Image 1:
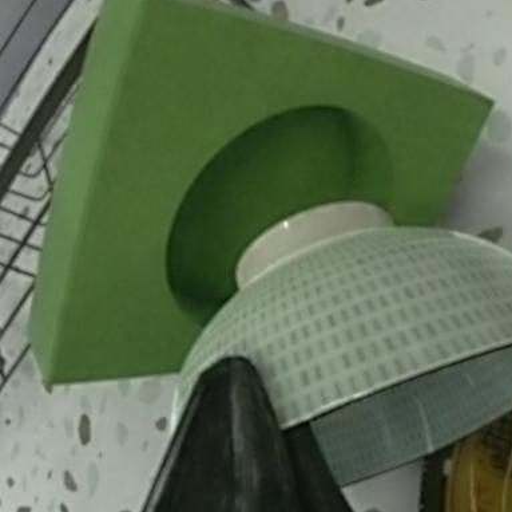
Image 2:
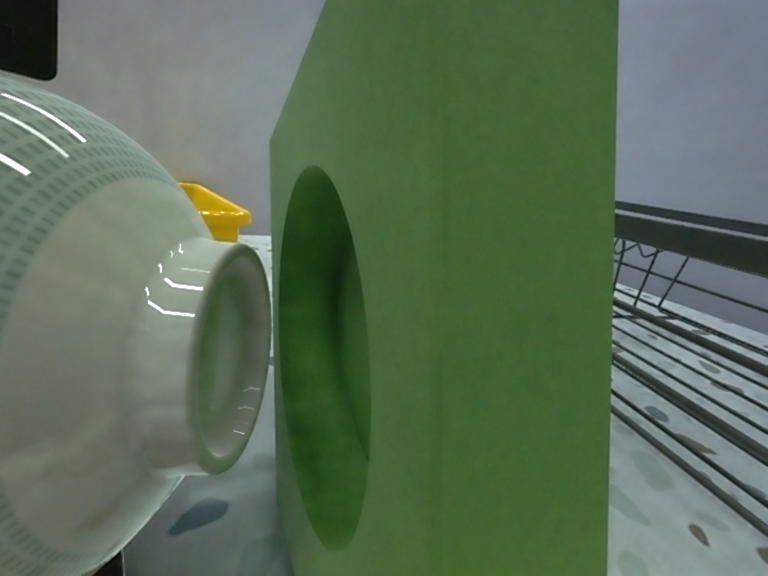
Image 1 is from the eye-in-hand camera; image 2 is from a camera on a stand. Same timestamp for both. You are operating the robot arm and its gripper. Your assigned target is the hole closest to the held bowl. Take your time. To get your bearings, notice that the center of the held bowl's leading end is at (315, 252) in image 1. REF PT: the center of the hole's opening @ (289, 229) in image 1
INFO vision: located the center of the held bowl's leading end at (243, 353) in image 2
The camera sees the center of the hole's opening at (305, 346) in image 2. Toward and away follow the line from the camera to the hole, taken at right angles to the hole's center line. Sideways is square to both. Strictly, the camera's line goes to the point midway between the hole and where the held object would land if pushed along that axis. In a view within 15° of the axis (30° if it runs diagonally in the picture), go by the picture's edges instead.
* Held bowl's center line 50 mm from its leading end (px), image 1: (379, 412)
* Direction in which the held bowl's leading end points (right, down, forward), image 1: [-0.31, -0.82, 0.48]
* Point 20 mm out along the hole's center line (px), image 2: (210, 355)
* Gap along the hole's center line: 14 mm
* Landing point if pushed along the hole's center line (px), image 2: (305, 347)
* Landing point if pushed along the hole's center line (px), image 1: (290, 228)
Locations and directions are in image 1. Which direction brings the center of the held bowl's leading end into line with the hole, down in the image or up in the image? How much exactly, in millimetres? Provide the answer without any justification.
0 mm
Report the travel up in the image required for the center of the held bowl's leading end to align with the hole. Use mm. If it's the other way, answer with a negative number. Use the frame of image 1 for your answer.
0
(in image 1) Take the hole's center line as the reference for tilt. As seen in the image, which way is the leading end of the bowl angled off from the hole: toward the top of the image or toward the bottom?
top
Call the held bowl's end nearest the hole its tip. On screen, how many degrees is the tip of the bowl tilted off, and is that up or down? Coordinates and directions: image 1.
21°, up
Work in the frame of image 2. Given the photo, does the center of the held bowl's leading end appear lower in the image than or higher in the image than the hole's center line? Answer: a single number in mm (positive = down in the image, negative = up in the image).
0
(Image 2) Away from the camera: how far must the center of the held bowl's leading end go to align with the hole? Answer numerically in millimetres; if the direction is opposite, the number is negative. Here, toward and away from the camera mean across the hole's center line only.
0
